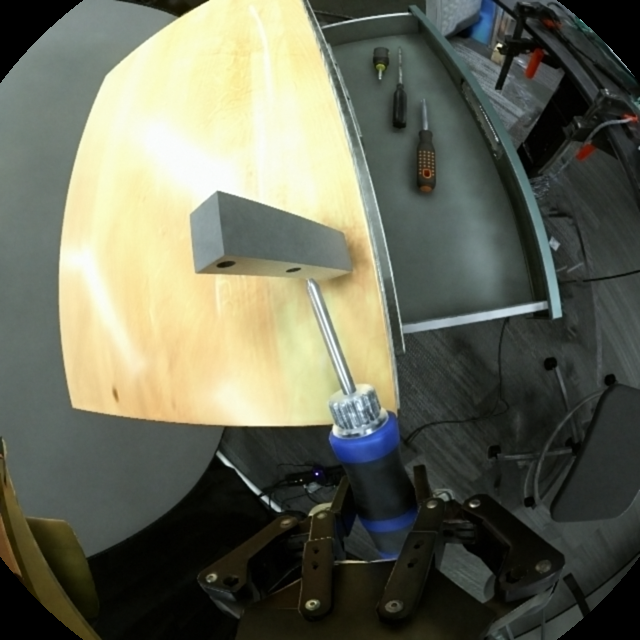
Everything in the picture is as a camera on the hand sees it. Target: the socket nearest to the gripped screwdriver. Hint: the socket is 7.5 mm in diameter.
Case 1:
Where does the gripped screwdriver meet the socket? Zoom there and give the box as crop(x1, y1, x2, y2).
crop(230, 250, 360, 380)
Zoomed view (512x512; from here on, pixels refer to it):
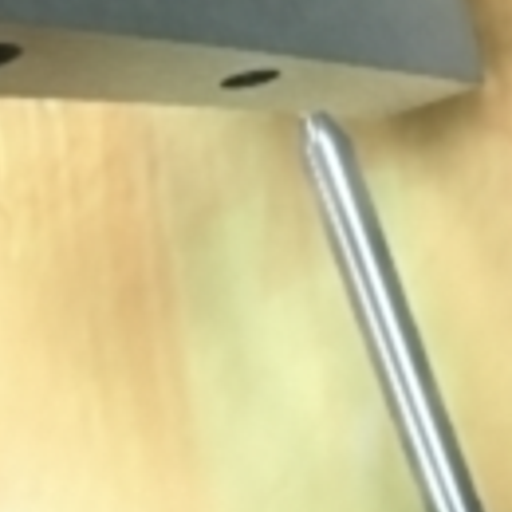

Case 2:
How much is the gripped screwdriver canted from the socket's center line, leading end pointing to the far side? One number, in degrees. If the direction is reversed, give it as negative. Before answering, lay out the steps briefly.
If it were straight, the gripped screwdriver would be seen about 79° from end-on
It's seen about 84° from end-on
Its rear end leans 84 - 79 = 5° to the far side, so its leading end points to the near side
Answer: -5

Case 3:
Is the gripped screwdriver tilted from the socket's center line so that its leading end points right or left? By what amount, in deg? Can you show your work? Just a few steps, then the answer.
Leading end at x=312, y=115
30 mm back along its center line: x=396, y=355
If it were straight, that would be at x=366, y=365
The difference has a component of 32.6 px right
At about 8.51 px/mm, that's 32.6 / 8.51 = 3.8 mm
Its rear end leans asin(3.8 / 30) = 7° that way, so its leading end points left
Answer: Left, 7°

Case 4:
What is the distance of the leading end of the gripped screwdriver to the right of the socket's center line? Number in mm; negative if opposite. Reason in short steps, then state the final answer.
Leading end at x=312, y=115, socket at x=250, y=79
Gap along the axis ≈ 7.1 mm
Pushed straight in, it lands at x=300, y=59
Its miss has a component of 53.6 px right
Scale that way ≈ 8.25 px/mm
Offset = 53.6 / 8.25 = 6.5 mm
Answer: 6.5

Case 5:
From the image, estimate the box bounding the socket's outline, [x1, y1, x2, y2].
[220, 69, 279, 88]

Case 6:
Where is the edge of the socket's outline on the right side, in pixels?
x=279, y=73

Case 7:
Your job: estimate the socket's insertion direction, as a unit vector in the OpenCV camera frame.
[-0.21, -0.98, 0.04]

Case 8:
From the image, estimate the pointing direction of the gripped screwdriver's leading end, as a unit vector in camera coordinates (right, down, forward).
[-0.33, -0.94, -0.04]

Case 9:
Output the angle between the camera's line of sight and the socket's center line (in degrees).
76°
